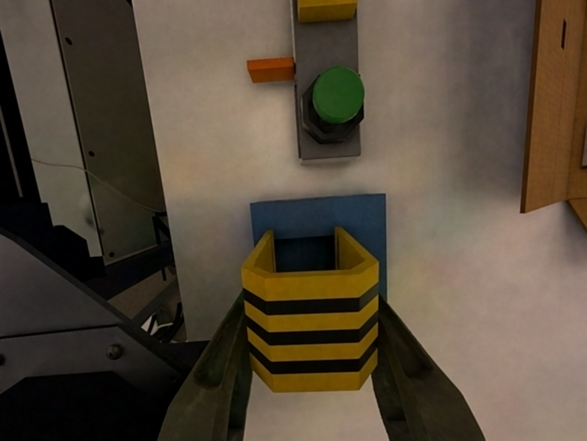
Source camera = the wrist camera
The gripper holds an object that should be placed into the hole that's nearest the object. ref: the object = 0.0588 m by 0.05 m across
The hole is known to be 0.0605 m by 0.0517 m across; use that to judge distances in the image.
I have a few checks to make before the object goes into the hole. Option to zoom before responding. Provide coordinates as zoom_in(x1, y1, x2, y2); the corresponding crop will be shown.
zoom_in(180, 180, 390, 390)
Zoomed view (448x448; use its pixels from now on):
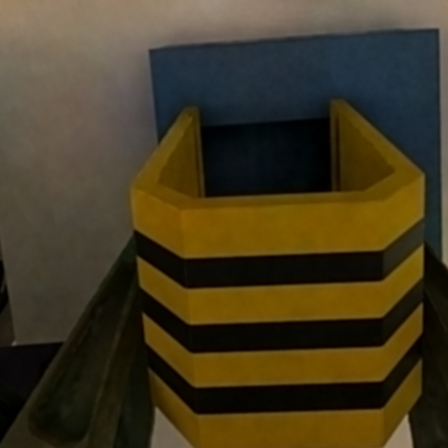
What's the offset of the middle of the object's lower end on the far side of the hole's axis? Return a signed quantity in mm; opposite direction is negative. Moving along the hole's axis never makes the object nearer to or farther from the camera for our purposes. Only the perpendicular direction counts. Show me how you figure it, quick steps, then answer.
Leading end at (266, 167), hole at (269, 186)
Gap along the axis ≈ 2.9 mm
Pushed straight in, it lands at (266, 164)
Its miss has a component of 22.0 px nearer to the camera
Scale that way ≈ 2.48 px/mm
Offset = 22.0 / 2.48 = 8.9 mm
Answer: -8.9
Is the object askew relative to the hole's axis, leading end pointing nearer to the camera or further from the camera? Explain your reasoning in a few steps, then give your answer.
If it were straight, the object would be seen about 18° from end-on
It's seen about 20° from end-on
Its rear end leans 20 - 18 = 2° further from the camera, so its leading end points nearer to the camera
Answer: Nearer
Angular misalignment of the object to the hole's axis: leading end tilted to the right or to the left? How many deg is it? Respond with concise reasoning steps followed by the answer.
Leading end at (266, 167)
50 mm back along its center line: (274, 232)
If it were straight, that would be at (277, 226)
The difference has a component of 4.3 px to the left
At about 3.75 px/mm, that's 4.3 / 3.75 = 1.1 mm
Its rear end leans asin(1.1 / 50) = 1° that way, so its leading end points to the right
Answer: Right, 1°
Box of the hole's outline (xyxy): [186, 116, 349, 254]
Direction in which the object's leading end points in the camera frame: [0.02, -0.16, 0.99]
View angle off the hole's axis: 21°
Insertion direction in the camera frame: [0.00, -0.13, 0.99]
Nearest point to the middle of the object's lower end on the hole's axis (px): (269, 189)
